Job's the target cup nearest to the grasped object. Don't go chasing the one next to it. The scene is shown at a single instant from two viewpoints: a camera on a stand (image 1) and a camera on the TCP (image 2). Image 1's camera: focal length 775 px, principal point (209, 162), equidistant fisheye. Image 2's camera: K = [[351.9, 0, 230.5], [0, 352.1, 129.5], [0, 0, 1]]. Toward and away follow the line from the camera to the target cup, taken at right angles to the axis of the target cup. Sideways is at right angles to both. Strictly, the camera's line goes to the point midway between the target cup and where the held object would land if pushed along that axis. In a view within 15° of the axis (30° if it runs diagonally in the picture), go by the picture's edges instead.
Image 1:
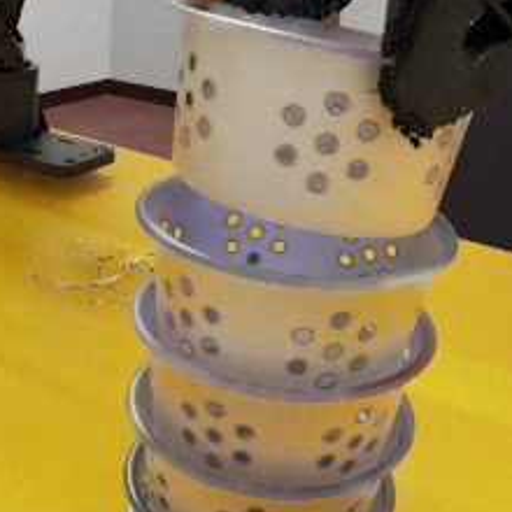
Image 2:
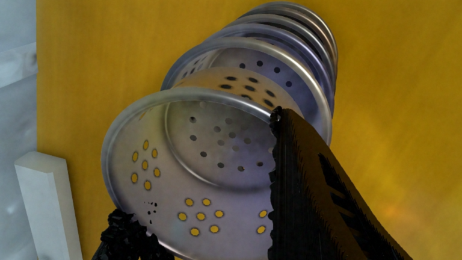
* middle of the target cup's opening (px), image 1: (299, 212)
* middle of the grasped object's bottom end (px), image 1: (301, 191)
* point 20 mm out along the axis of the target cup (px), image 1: (309, 127)
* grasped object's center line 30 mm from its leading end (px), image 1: (330, 60)
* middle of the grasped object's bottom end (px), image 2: (232, 134)
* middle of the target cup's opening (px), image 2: (238, 128)
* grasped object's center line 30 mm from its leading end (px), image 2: (213, 183)
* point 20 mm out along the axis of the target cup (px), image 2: (224, 152)
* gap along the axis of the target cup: 5.5 mm
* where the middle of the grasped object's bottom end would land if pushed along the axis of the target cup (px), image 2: (236, 128)
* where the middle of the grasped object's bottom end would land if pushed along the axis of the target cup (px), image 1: (299, 214)
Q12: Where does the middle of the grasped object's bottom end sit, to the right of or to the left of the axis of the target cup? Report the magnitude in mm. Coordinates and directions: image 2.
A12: left, 0.8 mm
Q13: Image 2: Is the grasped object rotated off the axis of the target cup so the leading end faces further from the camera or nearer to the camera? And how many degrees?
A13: nearer, 2.9°
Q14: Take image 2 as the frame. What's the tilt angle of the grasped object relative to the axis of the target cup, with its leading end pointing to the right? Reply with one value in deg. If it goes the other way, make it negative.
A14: -5.8
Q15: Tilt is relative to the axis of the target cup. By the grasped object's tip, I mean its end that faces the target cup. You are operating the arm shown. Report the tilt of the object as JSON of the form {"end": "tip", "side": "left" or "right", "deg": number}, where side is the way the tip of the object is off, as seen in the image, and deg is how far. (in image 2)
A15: {"end": "tip", "side": "left", "deg": 5.8}
